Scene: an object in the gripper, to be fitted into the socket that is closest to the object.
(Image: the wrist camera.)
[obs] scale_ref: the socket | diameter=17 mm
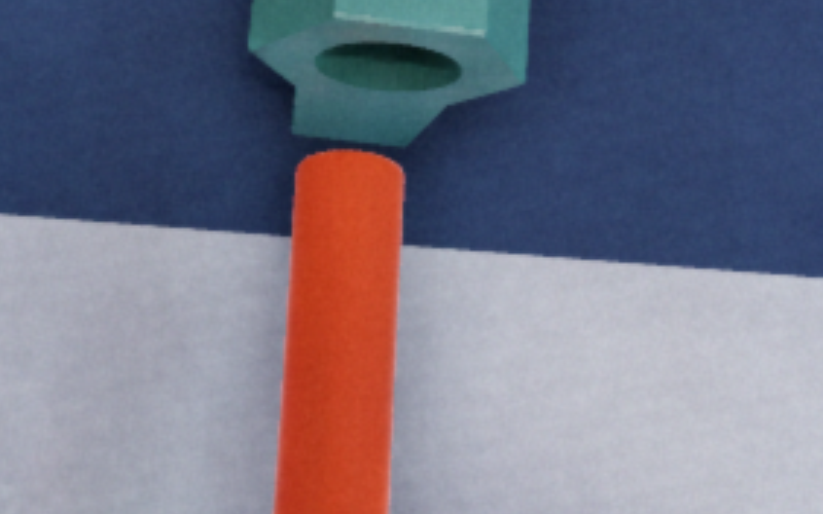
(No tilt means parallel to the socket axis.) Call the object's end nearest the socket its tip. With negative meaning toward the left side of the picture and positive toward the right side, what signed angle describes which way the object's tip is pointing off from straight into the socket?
-2°
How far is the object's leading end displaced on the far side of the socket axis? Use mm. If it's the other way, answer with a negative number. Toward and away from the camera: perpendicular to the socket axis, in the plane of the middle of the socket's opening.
5.3
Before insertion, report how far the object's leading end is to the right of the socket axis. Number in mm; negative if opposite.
-3.4
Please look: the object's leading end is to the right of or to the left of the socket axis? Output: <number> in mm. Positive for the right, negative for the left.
-3.4
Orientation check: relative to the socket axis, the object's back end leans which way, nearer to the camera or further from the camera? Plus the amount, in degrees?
5° nearer
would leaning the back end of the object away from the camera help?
yes
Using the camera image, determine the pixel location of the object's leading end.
(350, 166)
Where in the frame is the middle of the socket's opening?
(387, 68)
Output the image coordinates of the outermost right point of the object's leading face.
(404, 169)
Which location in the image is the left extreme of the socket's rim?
(313, 62)
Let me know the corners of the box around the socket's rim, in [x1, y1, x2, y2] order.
[313, 42, 462, 91]
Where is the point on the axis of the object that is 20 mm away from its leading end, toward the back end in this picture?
(340, 336)
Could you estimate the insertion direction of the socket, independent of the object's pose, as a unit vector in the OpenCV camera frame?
[0.09, -0.96, 0.26]
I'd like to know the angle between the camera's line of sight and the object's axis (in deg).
71
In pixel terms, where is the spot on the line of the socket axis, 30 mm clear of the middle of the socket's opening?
(367, 329)
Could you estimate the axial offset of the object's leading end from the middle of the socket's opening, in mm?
10.6
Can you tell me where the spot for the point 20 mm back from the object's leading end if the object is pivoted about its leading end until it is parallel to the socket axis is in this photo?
(336, 338)
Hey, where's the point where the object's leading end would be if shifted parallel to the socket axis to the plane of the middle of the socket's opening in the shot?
(357, 80)
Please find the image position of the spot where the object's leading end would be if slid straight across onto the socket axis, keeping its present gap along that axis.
(380, 157)
